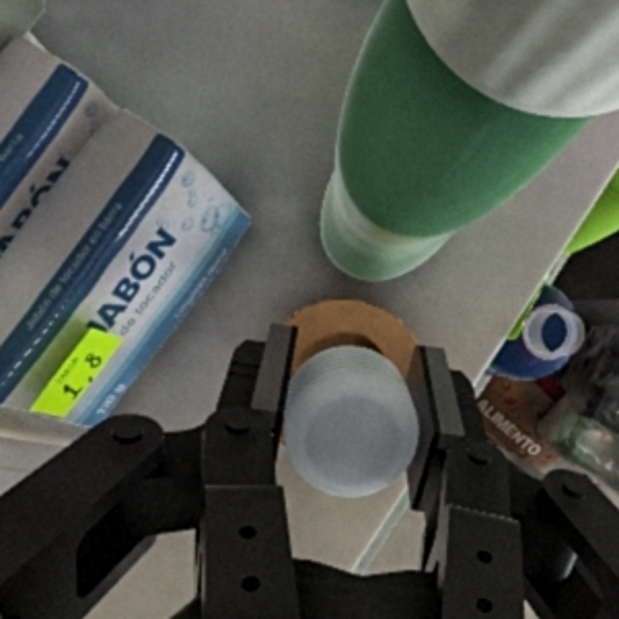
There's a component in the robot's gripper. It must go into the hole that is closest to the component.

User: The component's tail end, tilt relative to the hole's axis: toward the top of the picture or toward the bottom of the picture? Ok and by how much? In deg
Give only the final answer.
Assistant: 12° down
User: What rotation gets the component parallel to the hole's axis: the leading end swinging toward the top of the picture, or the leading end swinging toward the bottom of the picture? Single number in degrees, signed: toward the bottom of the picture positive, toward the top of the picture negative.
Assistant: +12
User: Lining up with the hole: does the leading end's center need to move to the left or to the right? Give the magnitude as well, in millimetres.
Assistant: 1.6 mm right
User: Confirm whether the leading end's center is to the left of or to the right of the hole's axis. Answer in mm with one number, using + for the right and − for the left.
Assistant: -1.6
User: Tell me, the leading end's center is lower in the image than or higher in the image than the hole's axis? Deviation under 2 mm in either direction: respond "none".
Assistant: none
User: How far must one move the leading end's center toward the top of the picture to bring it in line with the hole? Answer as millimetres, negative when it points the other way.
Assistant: +1.1
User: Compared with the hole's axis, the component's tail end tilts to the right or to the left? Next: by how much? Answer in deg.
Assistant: 1° left
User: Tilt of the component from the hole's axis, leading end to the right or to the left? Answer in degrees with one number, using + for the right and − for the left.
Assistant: +1
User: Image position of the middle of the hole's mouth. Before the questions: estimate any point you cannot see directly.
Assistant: (343, 383)
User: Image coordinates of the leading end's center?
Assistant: (347, 404)
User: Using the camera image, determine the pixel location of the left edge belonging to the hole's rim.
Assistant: (290, 384)
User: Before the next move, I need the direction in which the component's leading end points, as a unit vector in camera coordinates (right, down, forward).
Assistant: [-0.13, -0.22, 0.97]
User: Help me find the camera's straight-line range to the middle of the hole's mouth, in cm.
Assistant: 20.9 cm
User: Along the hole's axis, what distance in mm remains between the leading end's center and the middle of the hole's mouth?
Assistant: Can't tell exactly when looking along the axis: about 23 to 45 mm. A look from the side would help.
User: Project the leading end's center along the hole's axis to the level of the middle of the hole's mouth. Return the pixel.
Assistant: (338, 387)
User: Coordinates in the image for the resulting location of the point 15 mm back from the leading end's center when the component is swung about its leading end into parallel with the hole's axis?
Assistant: (351, 414)
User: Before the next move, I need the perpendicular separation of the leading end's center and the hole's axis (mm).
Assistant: 2.0
